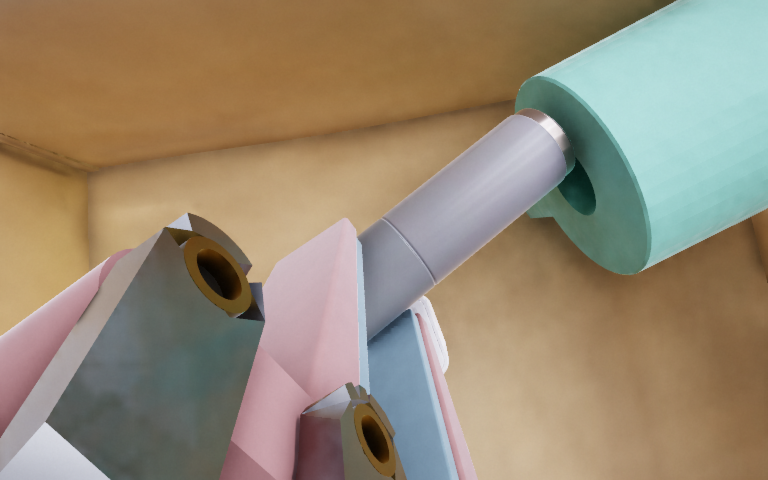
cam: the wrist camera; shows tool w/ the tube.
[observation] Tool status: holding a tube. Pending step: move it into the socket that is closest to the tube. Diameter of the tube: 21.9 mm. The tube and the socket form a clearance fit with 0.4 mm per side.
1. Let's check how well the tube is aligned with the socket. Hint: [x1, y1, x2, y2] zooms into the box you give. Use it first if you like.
[280, 0, 710, 430]
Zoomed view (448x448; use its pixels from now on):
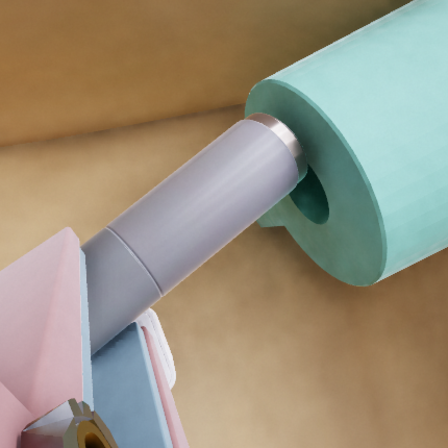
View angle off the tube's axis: 61°
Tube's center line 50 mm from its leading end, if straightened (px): (99, 238)
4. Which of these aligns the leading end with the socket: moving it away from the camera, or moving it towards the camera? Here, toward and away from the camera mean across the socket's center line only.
Away
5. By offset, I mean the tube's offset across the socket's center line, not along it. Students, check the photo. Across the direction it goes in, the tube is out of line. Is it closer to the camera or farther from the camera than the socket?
Closer
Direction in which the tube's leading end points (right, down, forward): [0.78, -0.62, 0.10]
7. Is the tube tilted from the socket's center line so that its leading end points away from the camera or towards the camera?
Away
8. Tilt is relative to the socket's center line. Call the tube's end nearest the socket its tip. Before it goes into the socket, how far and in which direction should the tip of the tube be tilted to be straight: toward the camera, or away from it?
8° toward the camera
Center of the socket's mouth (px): (302, 187)
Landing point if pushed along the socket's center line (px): (292, 138)
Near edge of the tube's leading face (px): (294, 133)
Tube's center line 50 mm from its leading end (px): (121, 271)
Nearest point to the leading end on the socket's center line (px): (286, 195)
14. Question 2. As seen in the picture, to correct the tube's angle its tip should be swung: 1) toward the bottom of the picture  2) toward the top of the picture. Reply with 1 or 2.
1
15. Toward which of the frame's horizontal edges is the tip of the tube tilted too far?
Toward the top edge
